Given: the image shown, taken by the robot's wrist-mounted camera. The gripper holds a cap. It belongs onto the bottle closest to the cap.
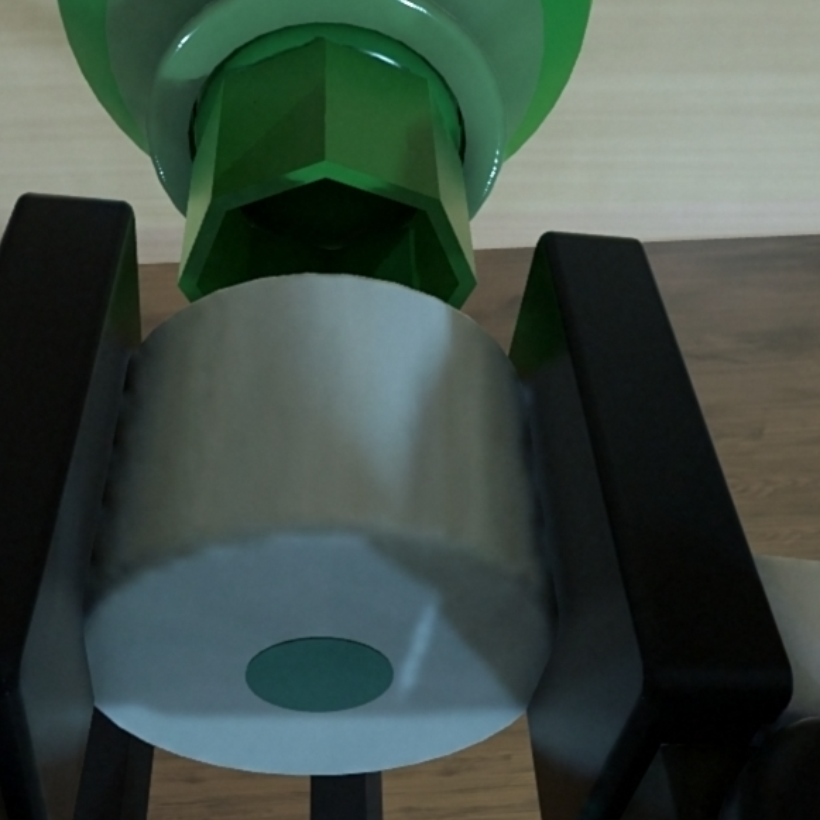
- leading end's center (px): (324, 424)
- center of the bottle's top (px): (328, 284)
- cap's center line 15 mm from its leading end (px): (321, 597)
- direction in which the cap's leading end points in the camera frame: [-0.05, -0.74, 0.67]
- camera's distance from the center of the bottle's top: 9.0 cm
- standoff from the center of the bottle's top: 15.2 mm
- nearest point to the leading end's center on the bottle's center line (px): (328, 424)
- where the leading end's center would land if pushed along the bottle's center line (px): (324, 283)
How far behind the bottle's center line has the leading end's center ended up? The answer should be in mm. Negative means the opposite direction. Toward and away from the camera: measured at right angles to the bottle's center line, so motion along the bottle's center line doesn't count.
-0.1
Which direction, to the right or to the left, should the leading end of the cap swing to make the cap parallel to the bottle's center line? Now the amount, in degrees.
0.6 degrees left
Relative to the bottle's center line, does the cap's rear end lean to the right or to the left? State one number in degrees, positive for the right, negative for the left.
-0.6
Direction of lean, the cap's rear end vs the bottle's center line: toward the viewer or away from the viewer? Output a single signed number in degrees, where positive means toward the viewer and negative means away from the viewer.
+2.0
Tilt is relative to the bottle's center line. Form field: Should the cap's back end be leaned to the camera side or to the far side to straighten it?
The back end should be leaned 2.0° to the far side.
